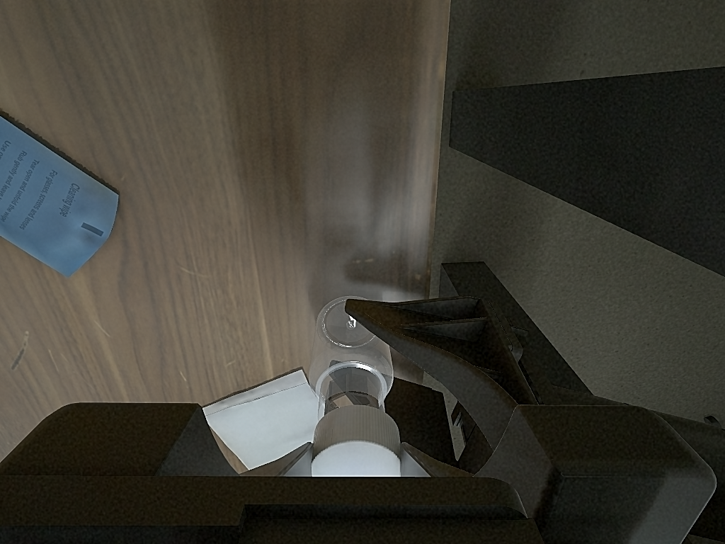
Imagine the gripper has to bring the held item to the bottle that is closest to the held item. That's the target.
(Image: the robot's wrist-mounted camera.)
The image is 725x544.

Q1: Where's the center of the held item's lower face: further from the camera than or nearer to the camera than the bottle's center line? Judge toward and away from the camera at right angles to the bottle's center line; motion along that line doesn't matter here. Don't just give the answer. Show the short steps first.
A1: Leading end at [356, 436], bottle at [351, 412]
Gap along the axis ≈ 15.2 mm
Pushed straight on, it lands at [356, 409]
Its miss has a component of 3.0 px nearer to the camera
Scale that way ≈ 1.56 px/mm
Offset = 3.0 / 1.56 = 1.9 mm
Answer: Nearer
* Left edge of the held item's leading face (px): [314, 436]
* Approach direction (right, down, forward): [-0.03, -0.43, 0.90]
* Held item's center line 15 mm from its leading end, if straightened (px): [357, 467]
